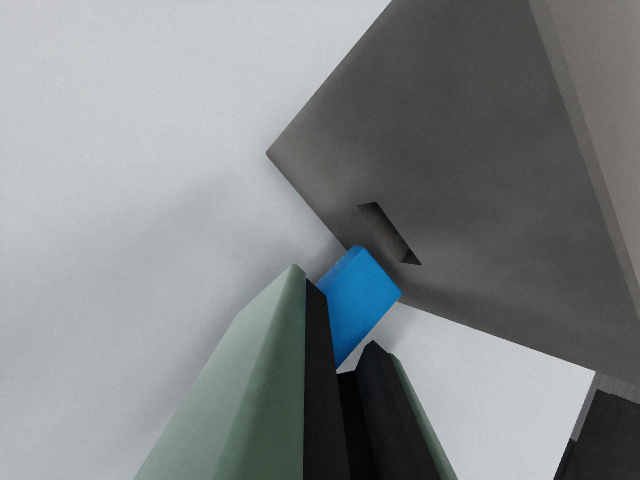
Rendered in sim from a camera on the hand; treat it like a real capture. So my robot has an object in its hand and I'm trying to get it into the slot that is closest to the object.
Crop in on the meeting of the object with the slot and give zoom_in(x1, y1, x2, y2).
zoom_in(300, 140, 490, 330)
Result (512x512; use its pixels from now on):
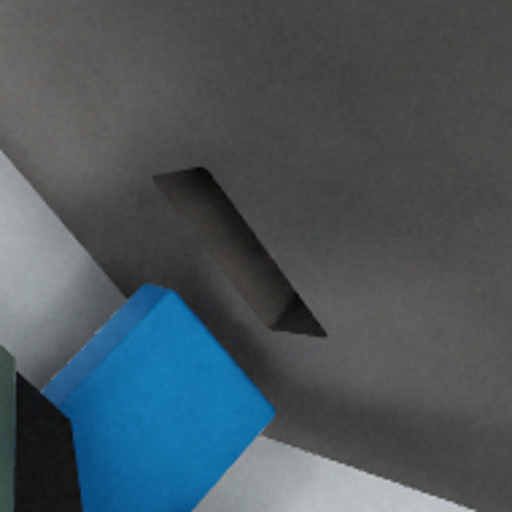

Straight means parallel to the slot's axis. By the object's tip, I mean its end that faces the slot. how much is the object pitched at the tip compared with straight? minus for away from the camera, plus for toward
+6.7°

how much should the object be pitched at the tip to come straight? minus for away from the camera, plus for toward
-6.7°

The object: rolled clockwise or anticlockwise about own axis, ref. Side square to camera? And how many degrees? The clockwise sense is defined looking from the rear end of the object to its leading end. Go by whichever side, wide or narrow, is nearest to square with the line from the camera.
31.4° clockwise

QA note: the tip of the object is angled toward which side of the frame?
Right

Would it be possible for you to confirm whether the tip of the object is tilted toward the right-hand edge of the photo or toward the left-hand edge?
It is tilted toward the right-hand edge.

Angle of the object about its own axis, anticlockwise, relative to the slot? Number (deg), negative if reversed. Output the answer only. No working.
2.2

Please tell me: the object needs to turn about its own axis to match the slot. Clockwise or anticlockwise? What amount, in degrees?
2.2° clockwise

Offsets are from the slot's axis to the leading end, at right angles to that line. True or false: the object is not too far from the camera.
False

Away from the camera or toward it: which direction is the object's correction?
Toward the camera.
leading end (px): (212, 346)
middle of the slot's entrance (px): (239, 256)
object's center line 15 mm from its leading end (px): (124, 442)
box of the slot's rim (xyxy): [149, 166, 330, 338]
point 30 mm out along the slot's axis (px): (38, 503)
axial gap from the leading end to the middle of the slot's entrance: 3.5 mm
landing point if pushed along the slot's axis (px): (230, 324)
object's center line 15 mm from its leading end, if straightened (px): (132, 447)
